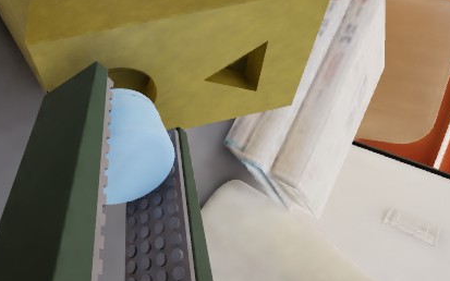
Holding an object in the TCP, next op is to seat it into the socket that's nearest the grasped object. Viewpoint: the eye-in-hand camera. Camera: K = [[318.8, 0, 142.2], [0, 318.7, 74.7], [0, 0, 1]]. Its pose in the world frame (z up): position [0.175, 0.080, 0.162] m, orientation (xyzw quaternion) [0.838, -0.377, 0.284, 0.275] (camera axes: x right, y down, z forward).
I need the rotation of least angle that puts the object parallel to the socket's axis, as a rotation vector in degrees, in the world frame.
[6, -9, 4]

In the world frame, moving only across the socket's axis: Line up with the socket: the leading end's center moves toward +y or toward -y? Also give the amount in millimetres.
6.1 mm -y

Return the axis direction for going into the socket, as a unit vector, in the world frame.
[0.62, 0.00, -0.79]

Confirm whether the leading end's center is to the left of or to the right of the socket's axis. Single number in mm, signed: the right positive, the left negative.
-3.0

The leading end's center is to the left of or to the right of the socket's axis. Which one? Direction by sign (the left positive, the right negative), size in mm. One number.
3.0

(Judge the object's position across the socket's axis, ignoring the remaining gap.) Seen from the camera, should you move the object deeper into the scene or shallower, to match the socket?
Deeper

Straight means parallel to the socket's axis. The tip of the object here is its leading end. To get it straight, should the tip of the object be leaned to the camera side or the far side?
Lean it 11° to the camera side.

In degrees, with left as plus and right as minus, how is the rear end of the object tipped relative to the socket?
-5°

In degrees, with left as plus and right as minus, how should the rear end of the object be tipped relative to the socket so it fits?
+5°

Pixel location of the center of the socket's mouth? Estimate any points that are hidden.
[116, 99]

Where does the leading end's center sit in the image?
[112, 127]

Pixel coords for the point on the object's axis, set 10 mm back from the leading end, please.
[118, 148]

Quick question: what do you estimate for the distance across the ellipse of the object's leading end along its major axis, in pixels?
96

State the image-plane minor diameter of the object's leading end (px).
71

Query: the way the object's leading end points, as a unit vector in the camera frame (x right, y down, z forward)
[-0.27, -0.52, 0.81]

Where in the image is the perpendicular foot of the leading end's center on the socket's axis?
[122, 134]

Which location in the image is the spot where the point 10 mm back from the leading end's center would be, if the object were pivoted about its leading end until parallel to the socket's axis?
[116, 152]

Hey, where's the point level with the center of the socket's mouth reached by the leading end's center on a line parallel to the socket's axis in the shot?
[106, 90]
